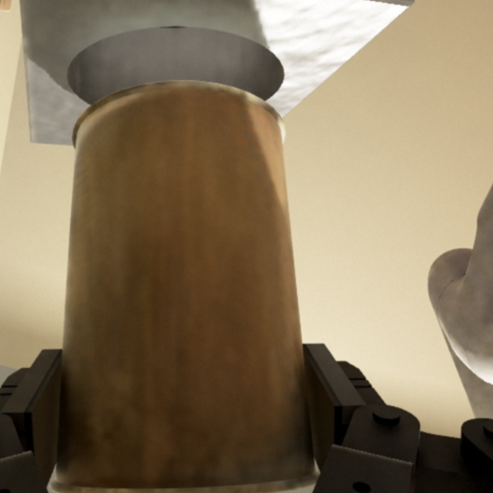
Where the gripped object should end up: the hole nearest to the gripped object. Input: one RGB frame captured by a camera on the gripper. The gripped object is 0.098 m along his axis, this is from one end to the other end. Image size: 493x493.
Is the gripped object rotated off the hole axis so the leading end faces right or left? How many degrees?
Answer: Left, 1 degree
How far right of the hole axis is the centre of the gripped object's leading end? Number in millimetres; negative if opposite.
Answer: 0.7
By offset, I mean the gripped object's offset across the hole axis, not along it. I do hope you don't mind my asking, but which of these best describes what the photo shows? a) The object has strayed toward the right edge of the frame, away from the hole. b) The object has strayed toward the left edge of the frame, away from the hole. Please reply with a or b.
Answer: a
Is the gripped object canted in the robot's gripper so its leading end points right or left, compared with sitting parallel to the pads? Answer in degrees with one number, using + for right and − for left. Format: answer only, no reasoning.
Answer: -1
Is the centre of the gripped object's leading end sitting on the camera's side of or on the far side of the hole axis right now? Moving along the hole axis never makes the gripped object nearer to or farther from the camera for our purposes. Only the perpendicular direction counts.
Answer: Far side
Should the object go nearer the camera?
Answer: Yes
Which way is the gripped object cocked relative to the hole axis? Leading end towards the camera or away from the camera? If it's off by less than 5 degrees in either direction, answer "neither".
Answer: Away
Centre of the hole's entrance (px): [176, 83]
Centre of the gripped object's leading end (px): [179, 139]
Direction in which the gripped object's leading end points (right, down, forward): [-0.03, -0.93, 0.36]
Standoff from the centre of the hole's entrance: 16.6 mm
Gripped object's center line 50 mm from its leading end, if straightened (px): [181, 298]
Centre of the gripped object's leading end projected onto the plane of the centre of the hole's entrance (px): [178, 90]
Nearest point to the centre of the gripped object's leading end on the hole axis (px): [176, 133]
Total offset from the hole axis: 5.2 mm
